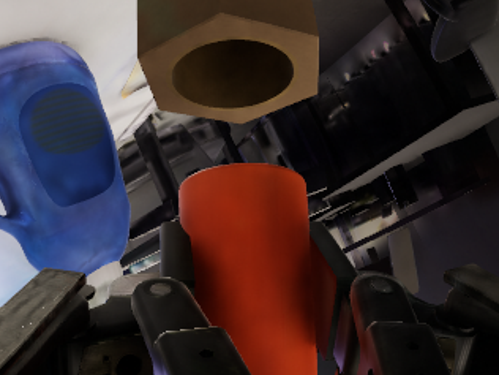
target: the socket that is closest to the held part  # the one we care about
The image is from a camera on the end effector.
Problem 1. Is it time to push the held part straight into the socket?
No. Swing the held part's back end 4 degrees nearer to the camera, pivoting on its leading end. Shift the held part 2.3 mm further from the camera. Then push it straight in.
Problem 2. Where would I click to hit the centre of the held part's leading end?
(242, 184)
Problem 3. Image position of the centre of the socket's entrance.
(232, 76)
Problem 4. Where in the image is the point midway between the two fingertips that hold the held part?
(240, 253)
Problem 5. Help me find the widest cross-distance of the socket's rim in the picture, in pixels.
122
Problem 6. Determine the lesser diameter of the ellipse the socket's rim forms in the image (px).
68
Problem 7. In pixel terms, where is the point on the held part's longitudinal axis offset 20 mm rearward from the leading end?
(245, 256)
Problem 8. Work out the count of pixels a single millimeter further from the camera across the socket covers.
1.8
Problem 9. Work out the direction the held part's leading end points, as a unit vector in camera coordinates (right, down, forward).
[0.01, -0.96, 0.28]
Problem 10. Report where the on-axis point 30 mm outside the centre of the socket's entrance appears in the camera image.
(240, 166)
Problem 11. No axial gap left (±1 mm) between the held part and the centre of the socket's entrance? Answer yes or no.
No
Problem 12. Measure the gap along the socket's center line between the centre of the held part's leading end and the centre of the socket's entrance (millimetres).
36.7
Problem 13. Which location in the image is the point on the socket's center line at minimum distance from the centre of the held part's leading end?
(241, 188)
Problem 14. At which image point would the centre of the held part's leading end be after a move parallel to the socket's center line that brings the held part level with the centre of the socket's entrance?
(233, 72)
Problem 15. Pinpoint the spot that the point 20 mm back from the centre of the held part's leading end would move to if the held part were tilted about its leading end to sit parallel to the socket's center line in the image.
(246, 254)
